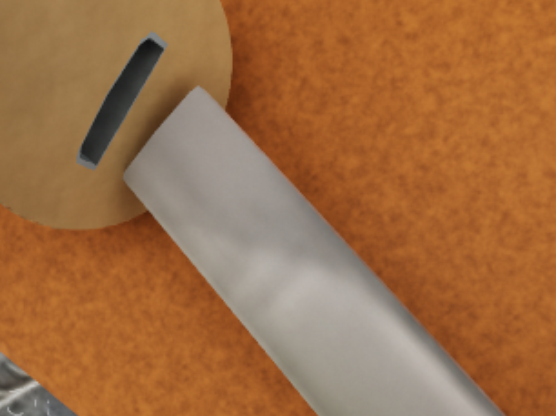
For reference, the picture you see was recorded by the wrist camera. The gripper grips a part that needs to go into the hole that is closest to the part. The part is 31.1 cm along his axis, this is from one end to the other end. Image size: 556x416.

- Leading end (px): (161, 134)
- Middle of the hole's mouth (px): (118, 101)
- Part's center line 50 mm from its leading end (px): (297, 293)
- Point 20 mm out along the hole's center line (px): (176, 144)
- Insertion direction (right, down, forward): [-0.72, -0.57, 0.40]
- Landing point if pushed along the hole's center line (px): (151, 126)
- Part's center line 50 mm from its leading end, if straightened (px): (318, 248)

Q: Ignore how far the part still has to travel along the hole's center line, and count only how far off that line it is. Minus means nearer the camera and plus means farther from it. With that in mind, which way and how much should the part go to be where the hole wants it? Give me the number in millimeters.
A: -11.3 mm

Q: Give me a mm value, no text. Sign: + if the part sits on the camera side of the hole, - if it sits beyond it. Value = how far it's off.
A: -11.3

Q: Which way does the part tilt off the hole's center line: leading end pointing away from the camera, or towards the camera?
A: Towards

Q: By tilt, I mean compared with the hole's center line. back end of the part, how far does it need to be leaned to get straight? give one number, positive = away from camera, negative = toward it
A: -10°
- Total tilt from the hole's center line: 15°
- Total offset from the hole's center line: 11.3 mm
